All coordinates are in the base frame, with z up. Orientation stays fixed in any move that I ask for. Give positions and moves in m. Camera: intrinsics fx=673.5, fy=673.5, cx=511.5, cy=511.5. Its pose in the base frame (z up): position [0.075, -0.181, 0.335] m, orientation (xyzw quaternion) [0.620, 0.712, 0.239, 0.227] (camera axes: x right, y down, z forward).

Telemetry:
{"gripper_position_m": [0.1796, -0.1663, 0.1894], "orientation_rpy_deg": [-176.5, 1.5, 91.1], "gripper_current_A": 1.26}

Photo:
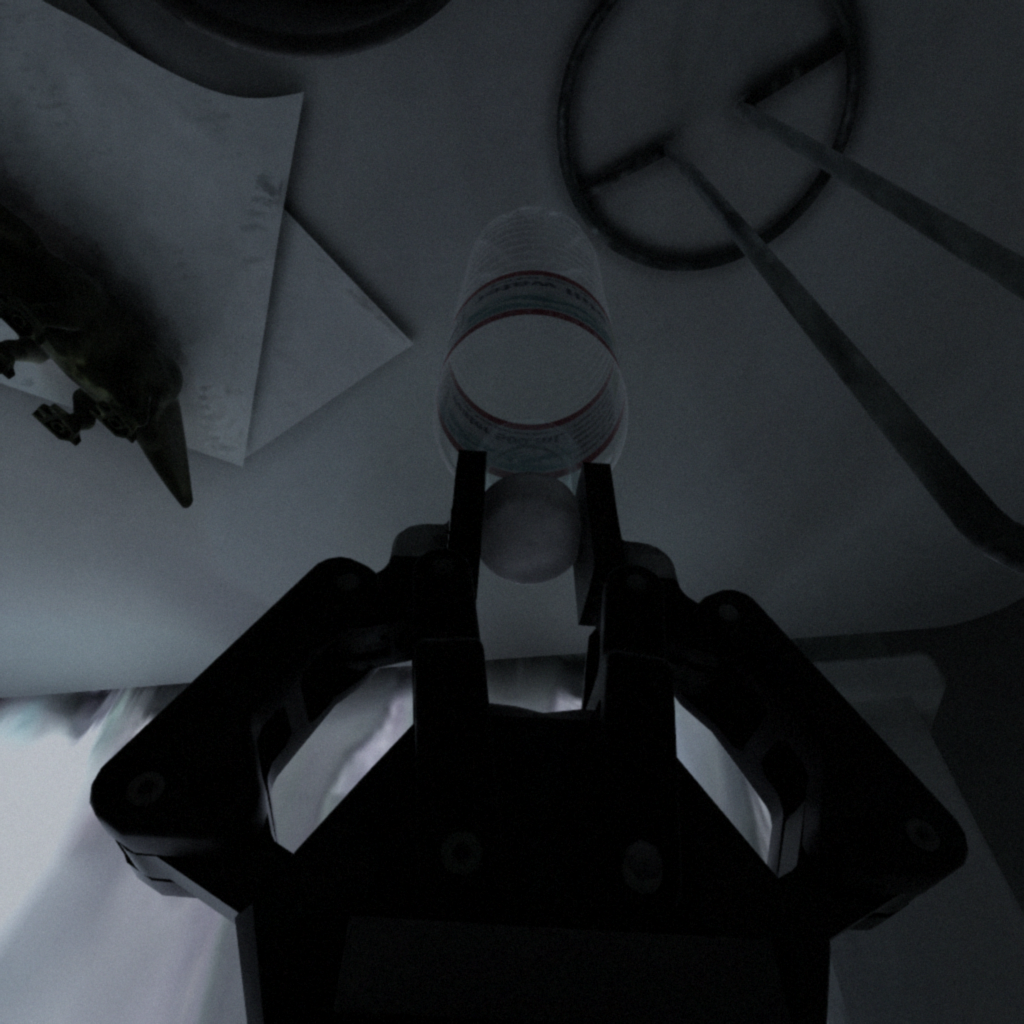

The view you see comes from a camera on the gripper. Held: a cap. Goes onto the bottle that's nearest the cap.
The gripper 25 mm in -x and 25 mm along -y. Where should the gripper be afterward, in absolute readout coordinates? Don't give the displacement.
[0.1546, -0.1913, 0.1894]
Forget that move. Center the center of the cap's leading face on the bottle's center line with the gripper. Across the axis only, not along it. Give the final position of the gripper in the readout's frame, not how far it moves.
[0.1794, -0.1663, 0.1894]
